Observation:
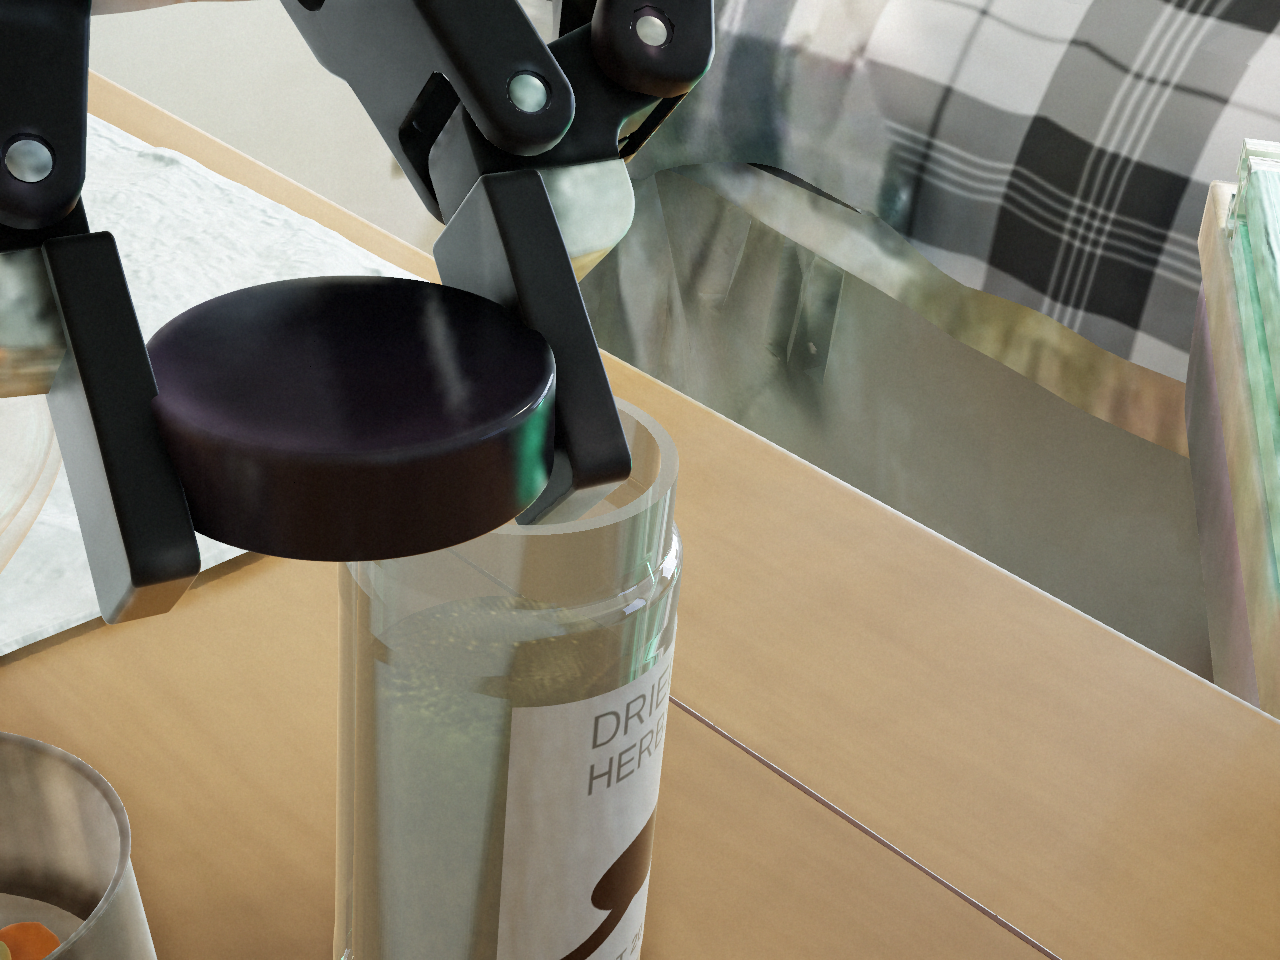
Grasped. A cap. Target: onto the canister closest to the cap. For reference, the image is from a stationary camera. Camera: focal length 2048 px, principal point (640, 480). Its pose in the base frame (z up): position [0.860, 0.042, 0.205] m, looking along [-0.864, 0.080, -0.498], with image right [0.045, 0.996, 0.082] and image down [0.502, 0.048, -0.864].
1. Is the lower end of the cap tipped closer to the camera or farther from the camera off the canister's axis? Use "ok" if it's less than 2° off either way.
ok
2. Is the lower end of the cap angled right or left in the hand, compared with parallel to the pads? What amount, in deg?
0°
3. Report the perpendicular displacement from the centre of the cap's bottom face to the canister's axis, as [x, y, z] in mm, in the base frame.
[-16.5, 18.3, 0.0]
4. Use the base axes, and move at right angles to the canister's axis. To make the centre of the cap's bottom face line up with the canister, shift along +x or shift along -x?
-x
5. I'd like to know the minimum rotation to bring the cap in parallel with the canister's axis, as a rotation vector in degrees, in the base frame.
[-2, 1, 0]
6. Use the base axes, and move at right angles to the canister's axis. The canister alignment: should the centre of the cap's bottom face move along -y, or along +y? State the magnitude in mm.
+y, 18.3 mm
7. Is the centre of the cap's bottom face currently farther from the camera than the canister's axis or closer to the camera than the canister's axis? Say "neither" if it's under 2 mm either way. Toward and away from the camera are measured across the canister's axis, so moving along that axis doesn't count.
Closer
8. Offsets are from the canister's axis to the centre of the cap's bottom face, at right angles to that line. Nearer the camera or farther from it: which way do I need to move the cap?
Farther from it.
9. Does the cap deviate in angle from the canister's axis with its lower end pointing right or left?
Right
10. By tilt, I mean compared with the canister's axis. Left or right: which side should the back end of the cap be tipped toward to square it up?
Right
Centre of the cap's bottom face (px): (350, 456)
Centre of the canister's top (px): (517, 449)
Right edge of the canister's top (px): (679, 455)
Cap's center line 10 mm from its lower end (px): (348, 374)
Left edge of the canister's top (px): (351, 443)
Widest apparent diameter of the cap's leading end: 411 px
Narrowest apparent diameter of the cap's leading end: 197 px
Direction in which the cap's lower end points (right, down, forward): [-0.05, 0.87, 0.49]
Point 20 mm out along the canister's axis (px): (526, 295)
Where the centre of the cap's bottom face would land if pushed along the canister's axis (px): (350, 514)
